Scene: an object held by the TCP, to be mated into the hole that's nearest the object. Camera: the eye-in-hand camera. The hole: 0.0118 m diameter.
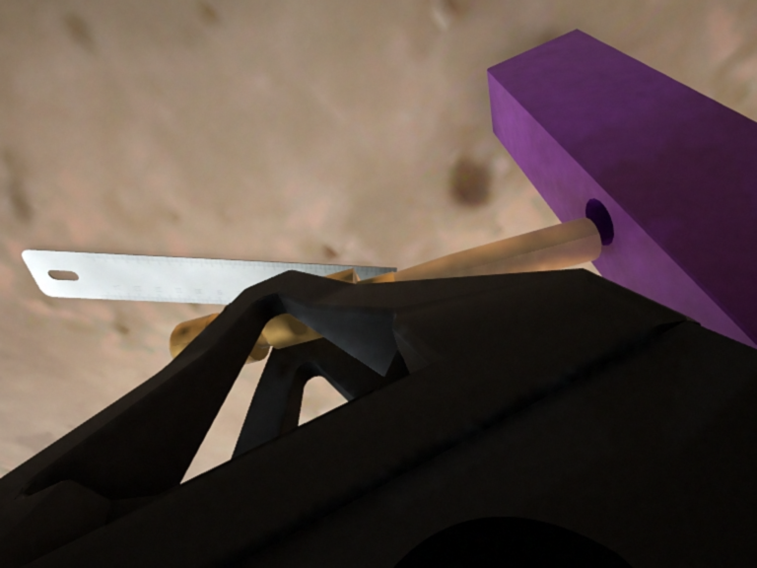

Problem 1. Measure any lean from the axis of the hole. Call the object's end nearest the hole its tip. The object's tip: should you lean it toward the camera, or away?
toward

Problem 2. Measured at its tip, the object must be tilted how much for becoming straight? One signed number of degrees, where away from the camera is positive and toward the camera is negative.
-5°

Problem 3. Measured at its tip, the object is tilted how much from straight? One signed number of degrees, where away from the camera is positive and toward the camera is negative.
+5°

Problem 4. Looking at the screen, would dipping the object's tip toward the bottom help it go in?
No

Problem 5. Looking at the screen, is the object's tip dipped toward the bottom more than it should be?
Yes

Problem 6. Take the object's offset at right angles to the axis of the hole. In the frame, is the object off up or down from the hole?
down

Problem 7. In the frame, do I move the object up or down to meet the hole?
up
